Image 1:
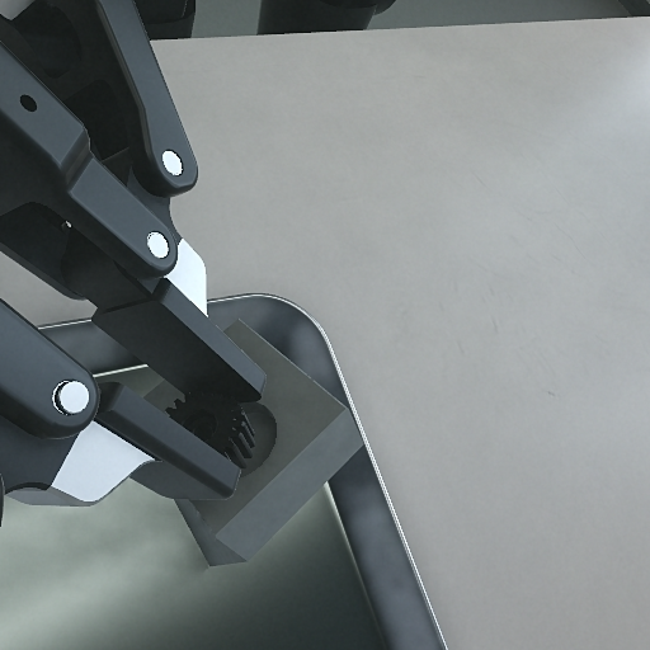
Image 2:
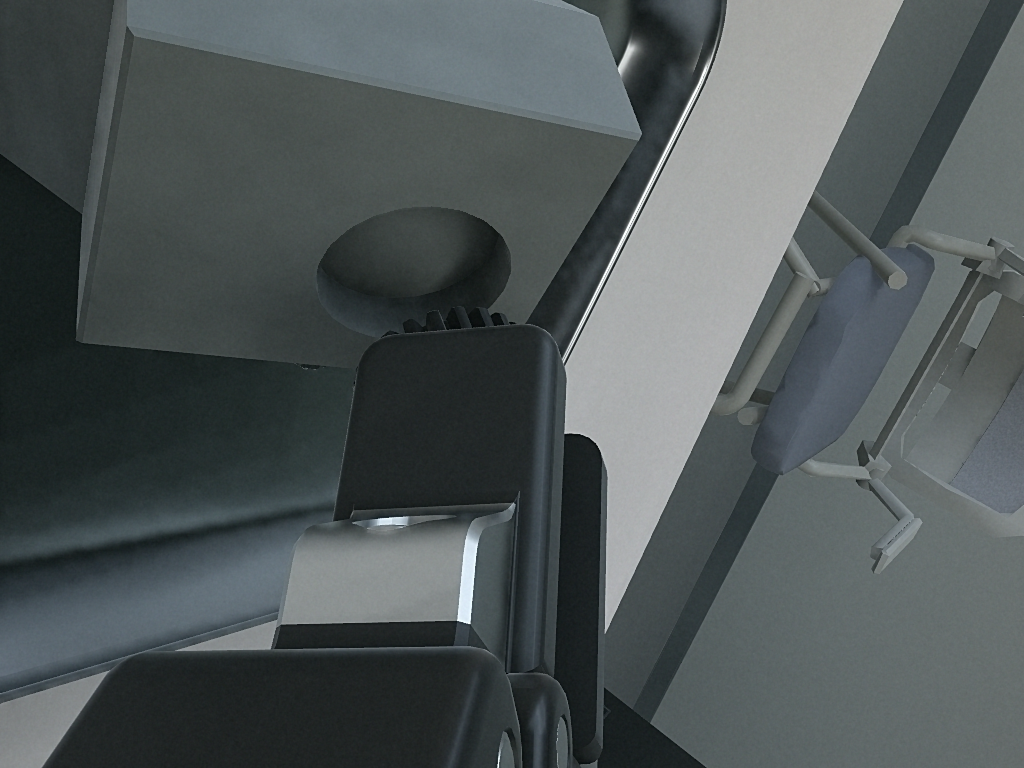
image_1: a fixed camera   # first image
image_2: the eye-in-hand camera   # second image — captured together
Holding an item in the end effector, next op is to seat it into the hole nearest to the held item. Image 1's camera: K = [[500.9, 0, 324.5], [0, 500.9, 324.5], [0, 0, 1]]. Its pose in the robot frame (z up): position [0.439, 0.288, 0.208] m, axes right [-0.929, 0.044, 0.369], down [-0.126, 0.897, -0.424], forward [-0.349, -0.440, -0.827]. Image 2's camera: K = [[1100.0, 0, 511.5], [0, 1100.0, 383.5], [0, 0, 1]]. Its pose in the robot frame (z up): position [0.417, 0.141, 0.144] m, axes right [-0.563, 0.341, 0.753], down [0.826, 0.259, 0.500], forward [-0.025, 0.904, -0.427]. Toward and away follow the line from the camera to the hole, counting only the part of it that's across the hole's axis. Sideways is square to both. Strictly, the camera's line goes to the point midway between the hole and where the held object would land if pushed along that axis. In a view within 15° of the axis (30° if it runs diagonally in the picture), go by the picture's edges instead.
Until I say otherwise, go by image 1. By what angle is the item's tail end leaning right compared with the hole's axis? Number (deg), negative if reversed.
5
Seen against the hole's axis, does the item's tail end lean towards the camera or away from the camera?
towards
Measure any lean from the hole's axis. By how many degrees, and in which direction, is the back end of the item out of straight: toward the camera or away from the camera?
6°, toward the camera
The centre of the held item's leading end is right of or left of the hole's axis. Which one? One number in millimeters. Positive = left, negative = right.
5.9
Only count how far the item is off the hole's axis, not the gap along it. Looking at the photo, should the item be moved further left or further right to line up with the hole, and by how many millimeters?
Further right, 5.9 mm
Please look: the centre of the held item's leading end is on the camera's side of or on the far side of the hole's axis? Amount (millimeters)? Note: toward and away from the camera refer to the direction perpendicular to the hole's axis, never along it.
camera's side, 3.9 mm
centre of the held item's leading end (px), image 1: x=213, y=448
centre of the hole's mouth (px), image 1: x=235, y=438
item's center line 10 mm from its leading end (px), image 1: x=201, y=430
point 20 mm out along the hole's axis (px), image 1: x=204, y=401
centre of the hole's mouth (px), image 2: x=414, y=277
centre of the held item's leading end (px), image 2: x=440, y=366
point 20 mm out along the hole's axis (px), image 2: x=439, y=412
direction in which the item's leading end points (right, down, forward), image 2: [-0.31, -0.75, 0.58]
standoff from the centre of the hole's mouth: 8.7 mm
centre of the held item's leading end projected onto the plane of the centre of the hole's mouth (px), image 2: x=429, y=312
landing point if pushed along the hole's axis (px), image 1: x=227, y=462
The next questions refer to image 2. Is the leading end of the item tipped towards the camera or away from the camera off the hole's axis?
away
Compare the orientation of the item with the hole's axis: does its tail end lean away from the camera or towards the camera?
towards
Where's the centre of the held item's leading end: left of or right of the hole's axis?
right
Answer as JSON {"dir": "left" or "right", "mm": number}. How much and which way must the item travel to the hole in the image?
{"dir": "left", "mm": 1.1}
